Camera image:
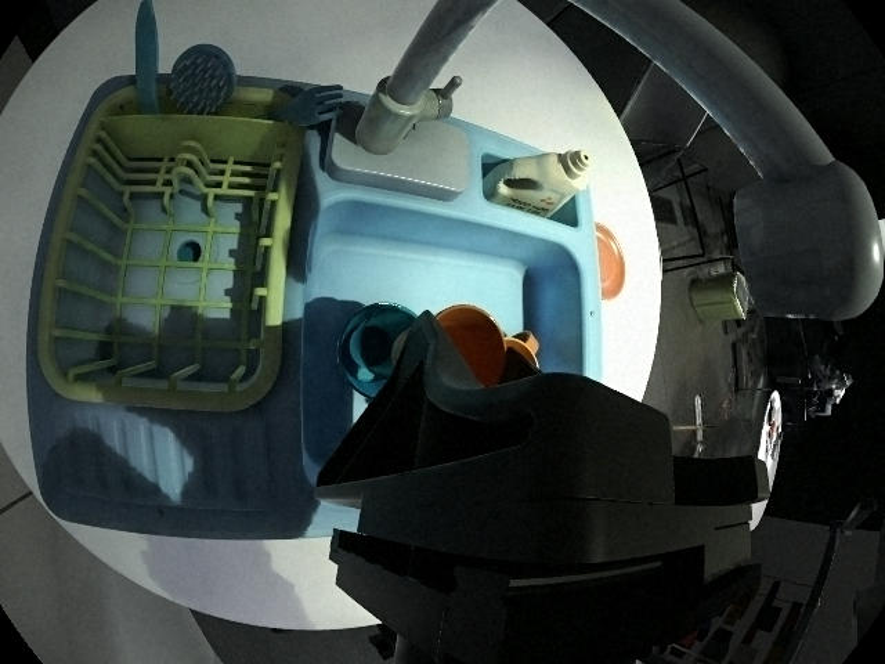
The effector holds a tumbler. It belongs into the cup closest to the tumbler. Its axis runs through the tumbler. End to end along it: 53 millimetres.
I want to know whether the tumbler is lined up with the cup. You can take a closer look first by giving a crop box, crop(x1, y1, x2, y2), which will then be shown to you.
crop(340, 280, 500, 440)
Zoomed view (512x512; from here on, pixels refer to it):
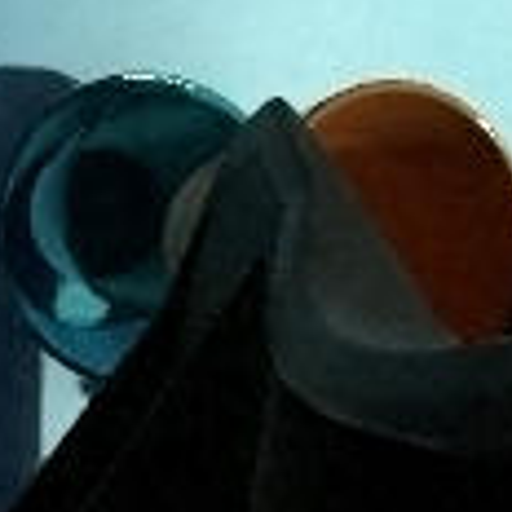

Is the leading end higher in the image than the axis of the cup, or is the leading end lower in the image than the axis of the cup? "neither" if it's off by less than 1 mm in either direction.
Lower

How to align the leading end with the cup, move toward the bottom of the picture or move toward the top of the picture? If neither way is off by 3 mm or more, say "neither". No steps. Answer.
Up

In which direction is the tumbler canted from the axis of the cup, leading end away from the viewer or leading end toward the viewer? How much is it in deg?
Toward, 1°

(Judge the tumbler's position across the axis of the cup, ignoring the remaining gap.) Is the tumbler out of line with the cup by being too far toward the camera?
No

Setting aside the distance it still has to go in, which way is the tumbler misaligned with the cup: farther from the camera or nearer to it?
Farther
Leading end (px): (246, 243)
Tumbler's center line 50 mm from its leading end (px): (396, 237)
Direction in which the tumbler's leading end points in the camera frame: [-0.45, 0.07, 0.89]
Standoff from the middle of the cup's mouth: 7 mm
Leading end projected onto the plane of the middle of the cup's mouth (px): (231, 243)
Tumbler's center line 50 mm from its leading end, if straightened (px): (393, 242)
